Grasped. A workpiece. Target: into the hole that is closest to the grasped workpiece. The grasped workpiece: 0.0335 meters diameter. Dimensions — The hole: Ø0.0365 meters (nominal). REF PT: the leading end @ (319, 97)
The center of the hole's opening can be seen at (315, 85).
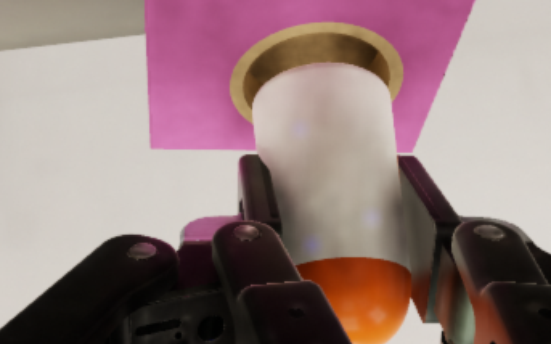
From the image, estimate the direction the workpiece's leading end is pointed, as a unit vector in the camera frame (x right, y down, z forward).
[-0.01, -0.83, 0.55]

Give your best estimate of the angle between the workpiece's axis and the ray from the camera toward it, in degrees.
57°

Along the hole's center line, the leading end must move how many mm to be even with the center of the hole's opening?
3.8 mm

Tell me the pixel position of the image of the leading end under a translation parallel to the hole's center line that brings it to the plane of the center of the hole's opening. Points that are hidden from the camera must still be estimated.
(317, 85)

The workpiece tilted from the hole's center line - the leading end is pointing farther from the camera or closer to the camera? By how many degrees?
closer, 8°

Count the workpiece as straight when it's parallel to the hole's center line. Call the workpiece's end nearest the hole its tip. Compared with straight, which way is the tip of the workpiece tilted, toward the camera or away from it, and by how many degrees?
Toward the camera, 8°

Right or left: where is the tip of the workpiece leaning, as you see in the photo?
right

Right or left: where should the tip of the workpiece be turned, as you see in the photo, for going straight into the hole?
left
